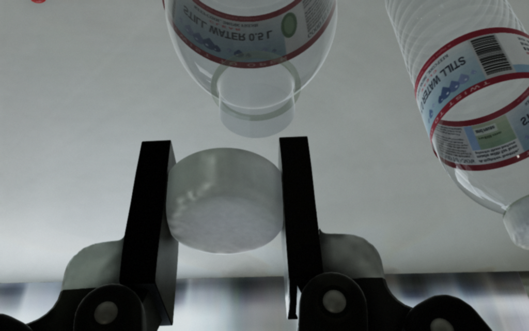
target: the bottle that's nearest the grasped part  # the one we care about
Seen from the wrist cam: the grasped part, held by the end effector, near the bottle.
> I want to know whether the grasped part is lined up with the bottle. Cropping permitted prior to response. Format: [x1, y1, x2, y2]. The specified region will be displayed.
[90, 20, 380, 310]
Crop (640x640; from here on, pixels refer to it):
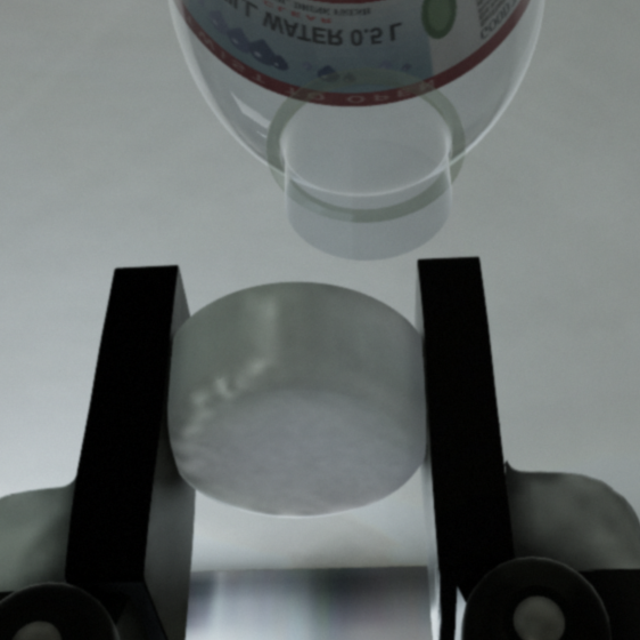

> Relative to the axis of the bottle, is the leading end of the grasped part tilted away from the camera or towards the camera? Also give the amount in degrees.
away, 1°

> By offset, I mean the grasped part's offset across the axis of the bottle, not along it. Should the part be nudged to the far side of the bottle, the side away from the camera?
Yes

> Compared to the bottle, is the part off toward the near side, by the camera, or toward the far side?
Toward the near side, 6.7 mm.
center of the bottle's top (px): [368, 203]
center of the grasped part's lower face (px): [298, 366]
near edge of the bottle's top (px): [369, 138]
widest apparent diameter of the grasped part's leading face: 260 px
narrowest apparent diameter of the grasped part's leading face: 161 px
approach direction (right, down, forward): [-0.04, -0.77, 0.64]
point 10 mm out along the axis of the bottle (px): [371, 258]
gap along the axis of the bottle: 32.0 mm
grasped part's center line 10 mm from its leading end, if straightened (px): [298, 443]
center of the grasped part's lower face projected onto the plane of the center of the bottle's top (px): [300, 166]
